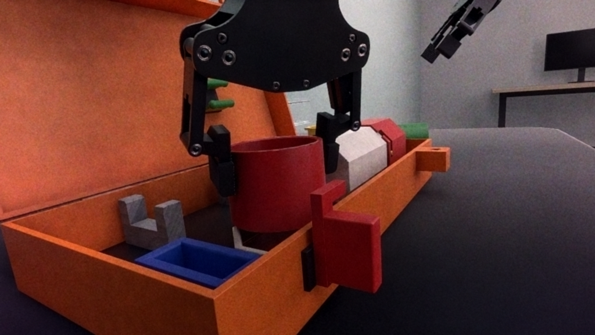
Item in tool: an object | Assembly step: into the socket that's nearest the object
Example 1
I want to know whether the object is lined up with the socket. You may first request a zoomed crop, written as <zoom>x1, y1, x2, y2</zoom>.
<zoom>140, 80, 350, 290</zoom>
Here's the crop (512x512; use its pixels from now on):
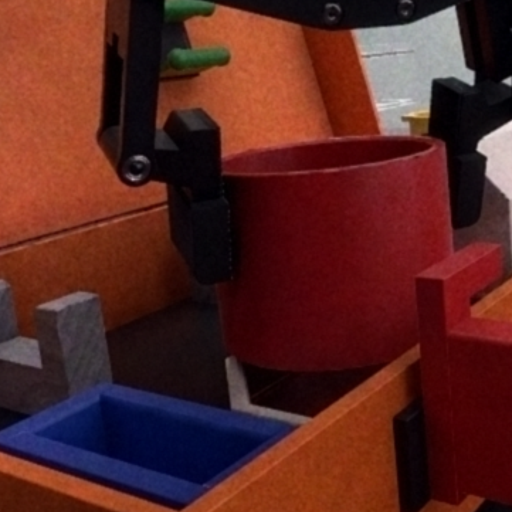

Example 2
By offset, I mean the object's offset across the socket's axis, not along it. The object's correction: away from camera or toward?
Toward the camera.

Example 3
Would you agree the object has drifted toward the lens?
No
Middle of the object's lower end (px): (341, 325)
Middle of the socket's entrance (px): (376, 357)
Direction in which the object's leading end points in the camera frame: [0.09, 0.97, 0.21]
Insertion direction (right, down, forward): [0.08, 0.97, 0.21]
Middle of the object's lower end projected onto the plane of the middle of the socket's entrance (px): (342, 337)
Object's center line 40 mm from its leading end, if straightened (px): (326, 161)
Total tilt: 0.6°
